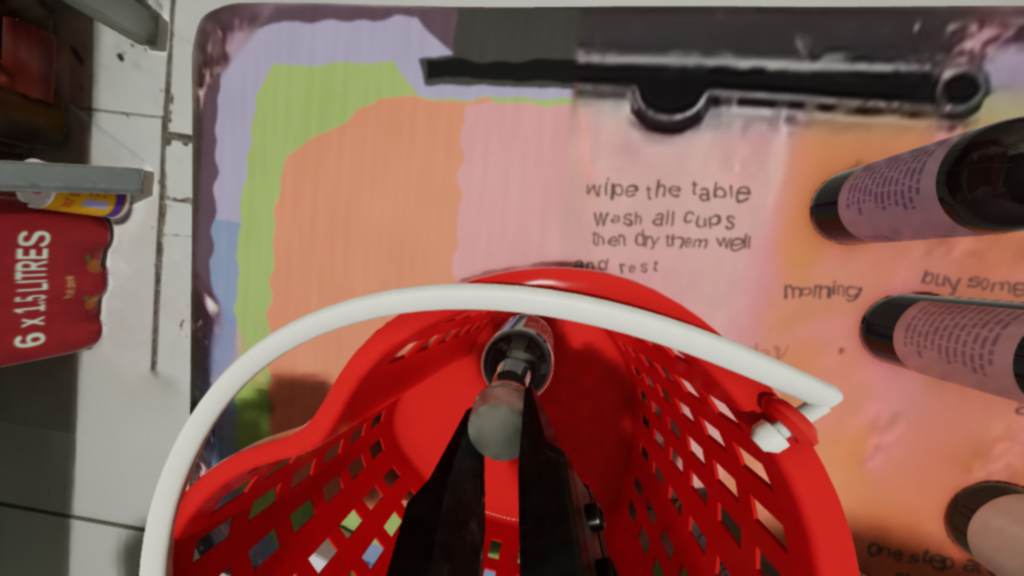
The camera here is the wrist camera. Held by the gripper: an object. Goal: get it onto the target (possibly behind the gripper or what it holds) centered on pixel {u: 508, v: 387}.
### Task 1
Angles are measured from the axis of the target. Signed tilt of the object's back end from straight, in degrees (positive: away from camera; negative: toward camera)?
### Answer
+6.1°
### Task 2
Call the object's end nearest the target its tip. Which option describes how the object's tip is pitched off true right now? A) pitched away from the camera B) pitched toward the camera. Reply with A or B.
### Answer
B
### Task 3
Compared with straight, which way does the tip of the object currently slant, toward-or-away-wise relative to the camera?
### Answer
Toward the camera
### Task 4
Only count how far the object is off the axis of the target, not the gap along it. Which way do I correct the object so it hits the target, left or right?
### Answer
left
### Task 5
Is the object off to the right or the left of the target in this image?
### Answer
The right
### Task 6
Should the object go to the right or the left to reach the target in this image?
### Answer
The left
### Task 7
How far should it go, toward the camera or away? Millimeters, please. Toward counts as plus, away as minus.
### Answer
+2.2 mm
